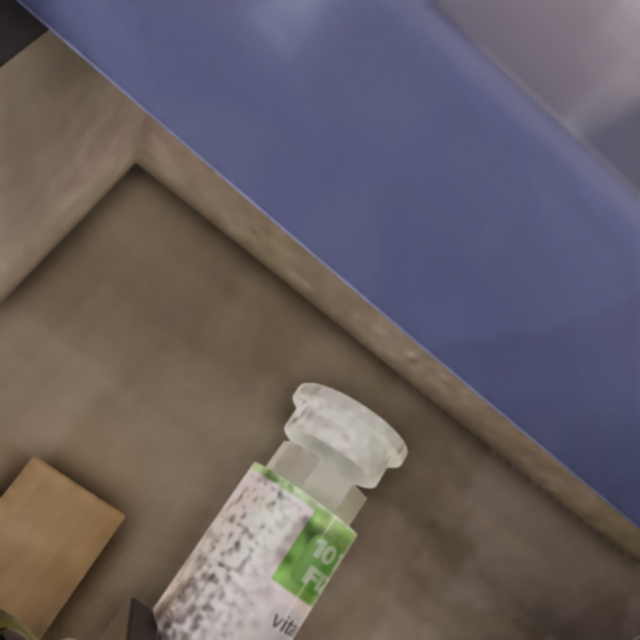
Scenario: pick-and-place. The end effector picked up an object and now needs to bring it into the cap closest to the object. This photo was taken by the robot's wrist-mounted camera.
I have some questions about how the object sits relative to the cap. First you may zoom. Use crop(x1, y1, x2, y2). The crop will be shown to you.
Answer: crop(170, 310, 500, 640)
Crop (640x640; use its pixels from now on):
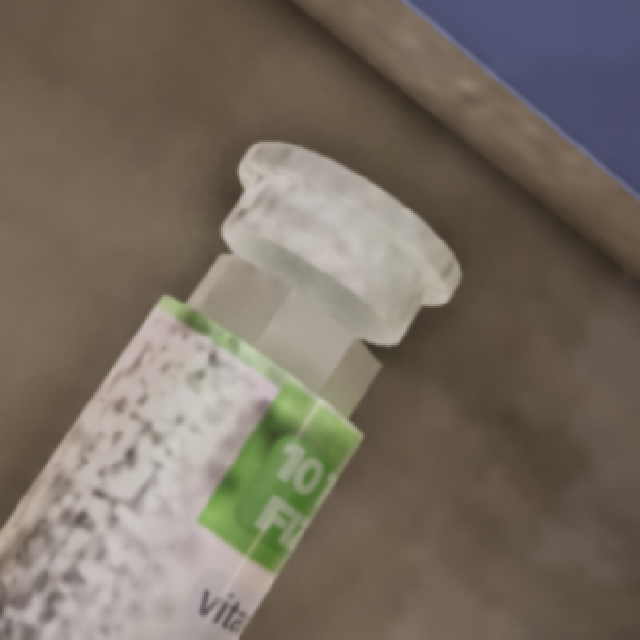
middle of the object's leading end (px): (300, 308)
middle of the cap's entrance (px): (308, 286)
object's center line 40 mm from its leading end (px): (101, 604)
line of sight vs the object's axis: 84 deg
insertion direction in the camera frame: [0.53, -0.77, 0.36]
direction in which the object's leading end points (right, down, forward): [0.56, -0.77, 0.29]
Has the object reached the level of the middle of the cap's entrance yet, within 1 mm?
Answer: no
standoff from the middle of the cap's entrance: 6.1 mm
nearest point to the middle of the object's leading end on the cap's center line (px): (284, 325)
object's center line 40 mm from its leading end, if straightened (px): (108, 613)
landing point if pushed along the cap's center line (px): (326, 266)
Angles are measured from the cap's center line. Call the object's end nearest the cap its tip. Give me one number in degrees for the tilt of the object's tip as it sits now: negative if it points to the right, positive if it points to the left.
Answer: -2°
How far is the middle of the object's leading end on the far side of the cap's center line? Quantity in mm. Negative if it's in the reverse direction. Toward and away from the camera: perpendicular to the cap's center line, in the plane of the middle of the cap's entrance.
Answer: -16.4
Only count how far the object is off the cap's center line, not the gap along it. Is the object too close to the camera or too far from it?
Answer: Too close
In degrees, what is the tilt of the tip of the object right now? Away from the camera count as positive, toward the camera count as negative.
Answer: -4°
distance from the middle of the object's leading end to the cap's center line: 16.4 mm
